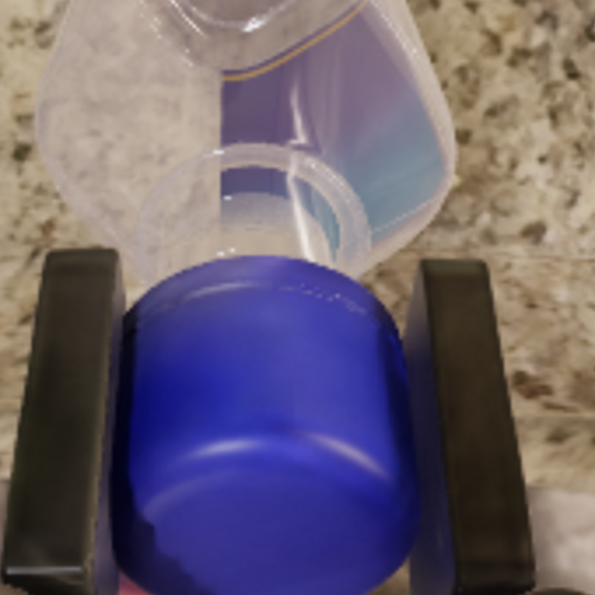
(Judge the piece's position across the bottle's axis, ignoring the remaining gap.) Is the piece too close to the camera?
Yes.
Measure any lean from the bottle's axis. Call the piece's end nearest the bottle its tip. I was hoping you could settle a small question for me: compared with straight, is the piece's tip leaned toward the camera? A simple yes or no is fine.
Yes
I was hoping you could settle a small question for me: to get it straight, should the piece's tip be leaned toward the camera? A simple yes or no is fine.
No
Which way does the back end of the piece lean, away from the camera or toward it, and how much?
Away from the camera, 8.1 degrees.
